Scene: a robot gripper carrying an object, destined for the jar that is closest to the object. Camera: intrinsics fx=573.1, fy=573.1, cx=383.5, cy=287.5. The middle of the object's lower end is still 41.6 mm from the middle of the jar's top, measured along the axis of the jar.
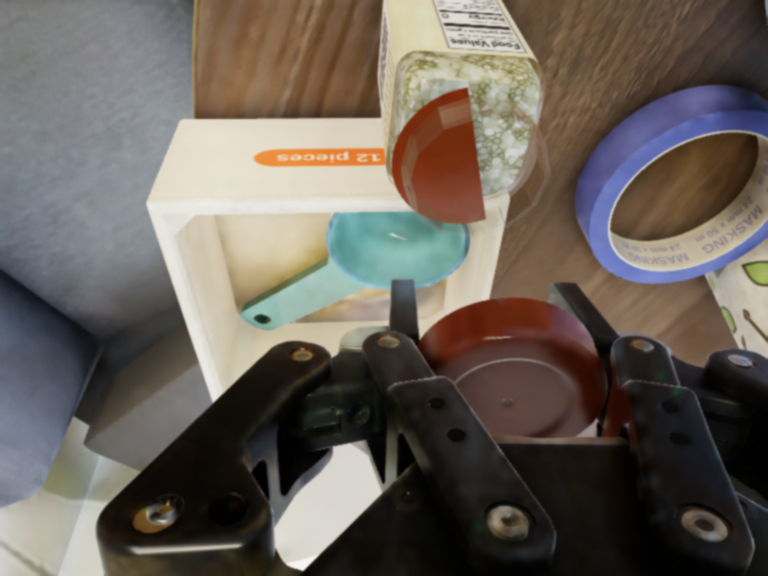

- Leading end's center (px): (500, 366)
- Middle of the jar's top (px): (476, 181)
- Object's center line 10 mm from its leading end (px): (506, 398)
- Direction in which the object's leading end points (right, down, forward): [0.01, -0.62, 0.79]
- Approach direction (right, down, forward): [-0.06, -0.70, 0.71]
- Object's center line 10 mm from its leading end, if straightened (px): (509, 401)
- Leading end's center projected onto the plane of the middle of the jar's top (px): (472, 254)

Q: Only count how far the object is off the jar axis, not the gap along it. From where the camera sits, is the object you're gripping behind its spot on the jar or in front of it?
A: Behind

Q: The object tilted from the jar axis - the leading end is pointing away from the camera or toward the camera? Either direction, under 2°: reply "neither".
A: Away

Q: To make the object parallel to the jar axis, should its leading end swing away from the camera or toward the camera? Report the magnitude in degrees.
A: 7.4° toward

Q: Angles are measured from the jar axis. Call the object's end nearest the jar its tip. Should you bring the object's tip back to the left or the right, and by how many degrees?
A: The left, 1.8°

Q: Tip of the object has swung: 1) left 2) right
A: 2

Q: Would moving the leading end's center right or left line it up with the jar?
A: Right

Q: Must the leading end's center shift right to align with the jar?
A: Yes
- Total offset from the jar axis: 26.1 mm
